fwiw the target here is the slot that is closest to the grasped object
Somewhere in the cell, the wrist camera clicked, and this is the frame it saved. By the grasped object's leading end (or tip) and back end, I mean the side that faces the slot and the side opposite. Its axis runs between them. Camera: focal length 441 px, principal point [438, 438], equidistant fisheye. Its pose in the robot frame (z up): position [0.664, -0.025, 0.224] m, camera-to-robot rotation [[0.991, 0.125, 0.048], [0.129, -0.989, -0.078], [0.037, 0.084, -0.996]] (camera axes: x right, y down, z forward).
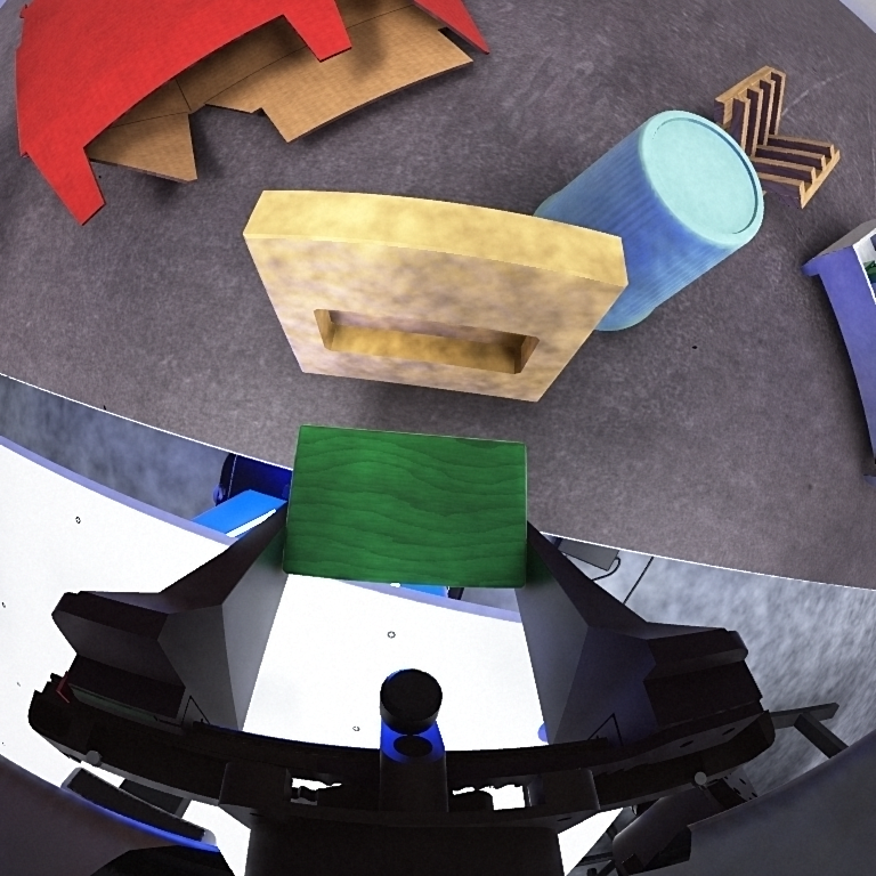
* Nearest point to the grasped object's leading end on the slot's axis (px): [411, 436]
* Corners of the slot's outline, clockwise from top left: [312, 308], [541, 337], [519, 375], [325, 350]
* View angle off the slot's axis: 61°
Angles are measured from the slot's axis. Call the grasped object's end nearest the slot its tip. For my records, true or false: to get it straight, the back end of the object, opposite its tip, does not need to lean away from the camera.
False
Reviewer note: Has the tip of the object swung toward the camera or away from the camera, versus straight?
The tip has swung 2° away from the camera.
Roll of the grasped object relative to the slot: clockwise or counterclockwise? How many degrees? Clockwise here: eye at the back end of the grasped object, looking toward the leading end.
2° clockwise
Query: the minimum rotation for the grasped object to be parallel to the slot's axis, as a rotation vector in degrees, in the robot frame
[2, -1, -3]
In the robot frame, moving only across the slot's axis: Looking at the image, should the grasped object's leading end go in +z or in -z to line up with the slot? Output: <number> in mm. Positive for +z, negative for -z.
9
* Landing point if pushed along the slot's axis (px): [423, 354]
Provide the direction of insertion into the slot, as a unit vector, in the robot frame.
[0.00, 0.93, -0.37]
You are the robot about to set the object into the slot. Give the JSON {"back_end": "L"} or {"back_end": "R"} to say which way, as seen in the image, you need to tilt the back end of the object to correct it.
{"back_end": "L"}
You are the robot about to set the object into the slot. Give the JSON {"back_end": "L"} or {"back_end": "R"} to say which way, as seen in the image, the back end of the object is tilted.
{"back_end": "R"}
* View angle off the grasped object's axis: 72°
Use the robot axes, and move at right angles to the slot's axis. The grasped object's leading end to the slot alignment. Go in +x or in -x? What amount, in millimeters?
0 mm
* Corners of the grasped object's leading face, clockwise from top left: [298, 422], [527, 441], [505, 463], [311, 447]
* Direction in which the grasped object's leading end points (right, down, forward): [0.05, -0.94, 0.33]
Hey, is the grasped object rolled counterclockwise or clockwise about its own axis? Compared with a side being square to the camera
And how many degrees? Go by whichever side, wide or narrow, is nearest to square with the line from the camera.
2° clockwise
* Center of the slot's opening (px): [424, 342]
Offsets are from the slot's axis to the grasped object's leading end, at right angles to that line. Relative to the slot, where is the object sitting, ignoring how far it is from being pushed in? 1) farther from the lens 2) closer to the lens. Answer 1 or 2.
1
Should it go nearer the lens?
Yes
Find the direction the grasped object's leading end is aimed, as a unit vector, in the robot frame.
[-0.06, 0.91, -0.40]
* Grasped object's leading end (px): [411, 444]
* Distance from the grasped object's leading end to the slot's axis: 9 mm
